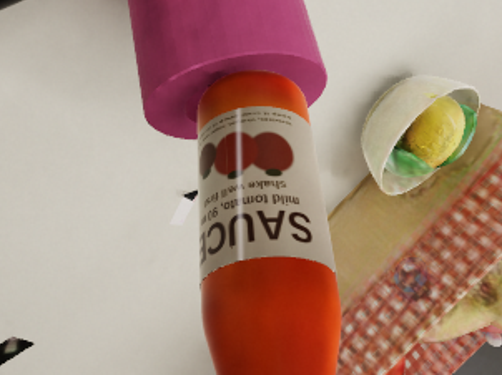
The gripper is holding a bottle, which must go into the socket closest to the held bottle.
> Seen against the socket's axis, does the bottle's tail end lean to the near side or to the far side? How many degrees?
near side, 13°

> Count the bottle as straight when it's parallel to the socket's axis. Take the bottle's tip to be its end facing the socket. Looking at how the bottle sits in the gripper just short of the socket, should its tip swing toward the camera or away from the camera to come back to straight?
Its tip should swing 13° toward the camera.

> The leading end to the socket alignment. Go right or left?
left

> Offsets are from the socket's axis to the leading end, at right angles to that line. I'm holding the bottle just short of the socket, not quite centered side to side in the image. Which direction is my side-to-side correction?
Leftward.

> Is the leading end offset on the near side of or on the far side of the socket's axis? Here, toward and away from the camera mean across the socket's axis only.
near side

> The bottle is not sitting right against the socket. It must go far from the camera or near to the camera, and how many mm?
Far from the camera, by 10 mm.

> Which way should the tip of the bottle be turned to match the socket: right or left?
Left

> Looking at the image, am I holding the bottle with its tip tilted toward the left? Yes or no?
No
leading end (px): [250, 95]
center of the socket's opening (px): [237, 101]
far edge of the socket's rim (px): [242, 122]
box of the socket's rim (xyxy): [184, 74, 289, 125]
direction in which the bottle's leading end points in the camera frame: [-0.04, -0.74, 0.67]
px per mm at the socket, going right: 3.5
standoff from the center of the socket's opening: 4 mm
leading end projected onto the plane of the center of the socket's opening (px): [247, 83]
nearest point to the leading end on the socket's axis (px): [239, 113]
